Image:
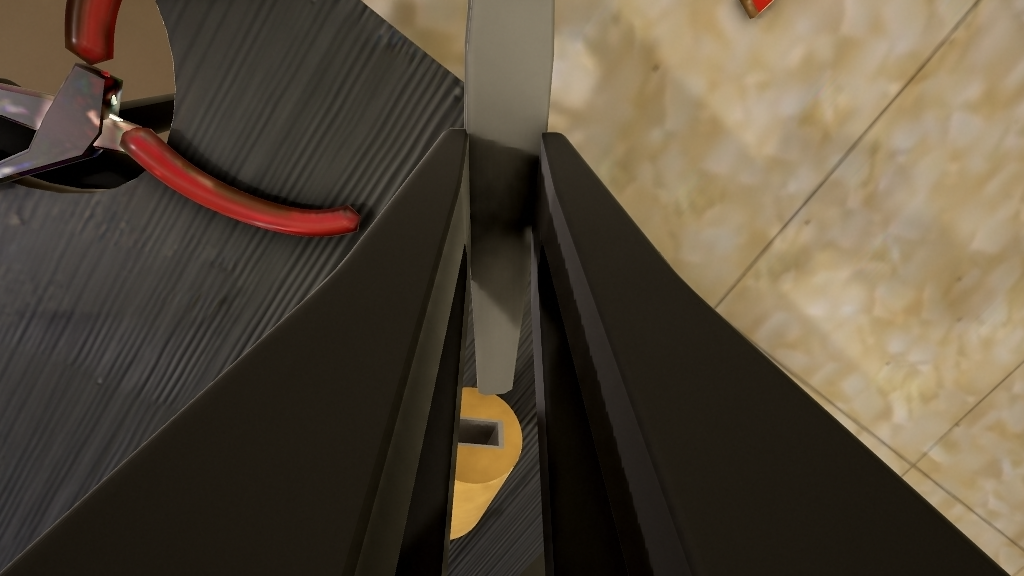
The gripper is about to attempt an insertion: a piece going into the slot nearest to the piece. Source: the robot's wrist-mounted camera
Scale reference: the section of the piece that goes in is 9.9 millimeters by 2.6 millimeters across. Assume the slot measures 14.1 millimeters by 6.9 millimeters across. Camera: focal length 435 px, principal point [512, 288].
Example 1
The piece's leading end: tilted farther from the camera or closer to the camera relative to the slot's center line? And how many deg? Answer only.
Farther, 5°
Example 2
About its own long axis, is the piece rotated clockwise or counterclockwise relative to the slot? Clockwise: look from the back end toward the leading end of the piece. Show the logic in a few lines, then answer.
Across its leading end, its midline runs from [477, 393] to [511, 389]
Matched to the slot, that would run from [477, 391] to [511, 390]
So it's rolled about 7° counterclockwise
Answer: Counterclockwise
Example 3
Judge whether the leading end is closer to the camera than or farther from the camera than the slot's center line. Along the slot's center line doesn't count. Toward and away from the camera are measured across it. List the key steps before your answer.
Leading end at [494, 391], slot at [473, 431]
Gap along the axis ≈ 23.3 mm
Pushed straight in, it lands at [473, 437]
Its miss has a component of 5.4 px closer to the camera
Scale that way ≈ 3.42 px/mm
Offset = 5.4 / 3.42 = 1.6 mm
Answer: Closer
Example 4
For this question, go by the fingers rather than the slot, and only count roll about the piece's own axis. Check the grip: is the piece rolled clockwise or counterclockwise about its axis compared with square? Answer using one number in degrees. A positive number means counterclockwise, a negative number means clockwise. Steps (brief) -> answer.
Across its leading end, its midline runs from [477, 393] to [511, 389]
Square in the fingers, that would run from [477, 390] to [511, 391]
So it's rolled about 8° counterclockwise
Answer: 8
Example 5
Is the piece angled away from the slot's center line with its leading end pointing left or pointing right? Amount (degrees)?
Right, 12°
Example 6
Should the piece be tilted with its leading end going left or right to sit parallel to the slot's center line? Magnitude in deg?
Left, 12°
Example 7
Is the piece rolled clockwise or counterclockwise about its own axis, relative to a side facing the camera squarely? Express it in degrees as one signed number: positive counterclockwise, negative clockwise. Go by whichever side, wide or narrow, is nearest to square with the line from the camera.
10
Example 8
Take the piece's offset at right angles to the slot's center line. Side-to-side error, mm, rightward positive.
0.7 mm
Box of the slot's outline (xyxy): [446, 417, 498, 446]
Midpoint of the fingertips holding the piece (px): [503, 164]
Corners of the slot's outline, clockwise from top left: [448, 417], [498, 422], [498, 446], [446, 441]
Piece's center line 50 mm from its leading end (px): [501, 209]
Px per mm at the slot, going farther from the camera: 3.4
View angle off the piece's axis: 33°
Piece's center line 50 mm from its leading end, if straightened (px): [573, 219]
